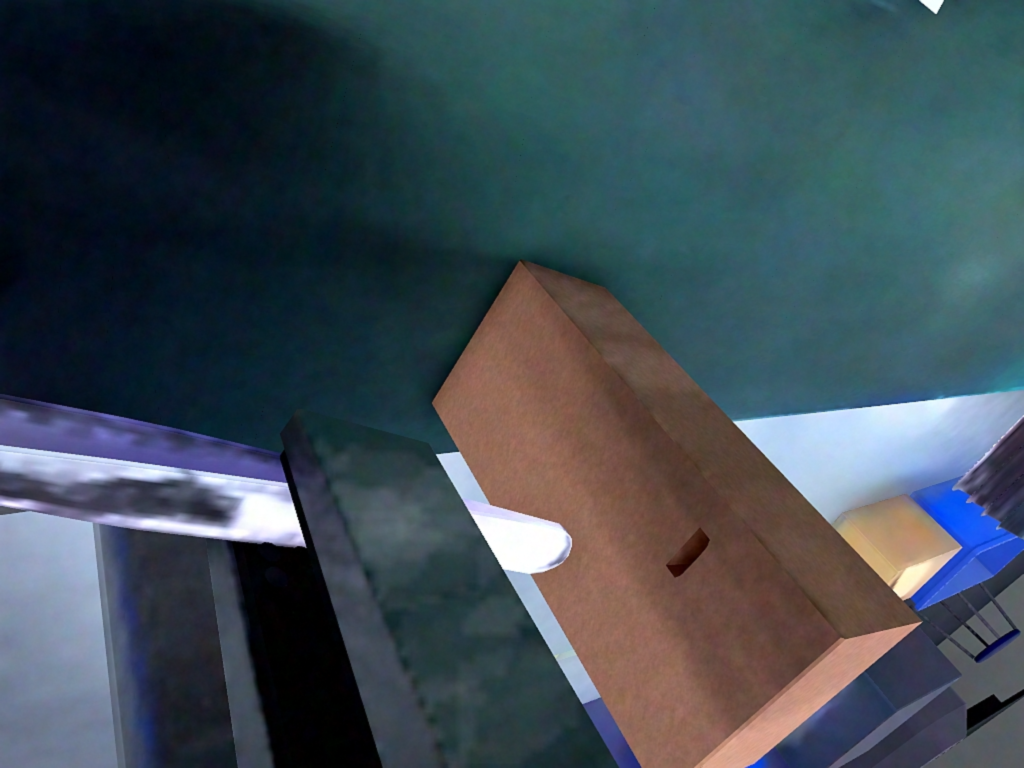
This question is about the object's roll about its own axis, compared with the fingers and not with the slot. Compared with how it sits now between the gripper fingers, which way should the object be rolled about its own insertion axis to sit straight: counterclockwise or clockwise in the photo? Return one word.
clockwise
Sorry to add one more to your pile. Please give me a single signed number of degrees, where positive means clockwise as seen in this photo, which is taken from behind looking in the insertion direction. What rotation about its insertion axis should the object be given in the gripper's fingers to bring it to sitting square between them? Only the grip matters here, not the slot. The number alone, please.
2
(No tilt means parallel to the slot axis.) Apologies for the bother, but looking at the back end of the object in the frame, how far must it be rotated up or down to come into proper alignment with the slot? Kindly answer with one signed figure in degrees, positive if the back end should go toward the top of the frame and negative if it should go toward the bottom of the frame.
-8°
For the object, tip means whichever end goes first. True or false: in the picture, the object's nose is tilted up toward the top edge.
False
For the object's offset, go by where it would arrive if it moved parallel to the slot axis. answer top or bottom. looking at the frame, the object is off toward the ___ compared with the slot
top
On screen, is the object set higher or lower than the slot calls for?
higher
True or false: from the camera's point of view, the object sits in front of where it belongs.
False
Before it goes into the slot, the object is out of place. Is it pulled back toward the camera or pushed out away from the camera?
Pushed out
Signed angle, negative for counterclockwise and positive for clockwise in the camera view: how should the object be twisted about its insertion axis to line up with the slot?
2°
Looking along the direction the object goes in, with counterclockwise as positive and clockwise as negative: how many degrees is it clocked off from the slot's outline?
2°
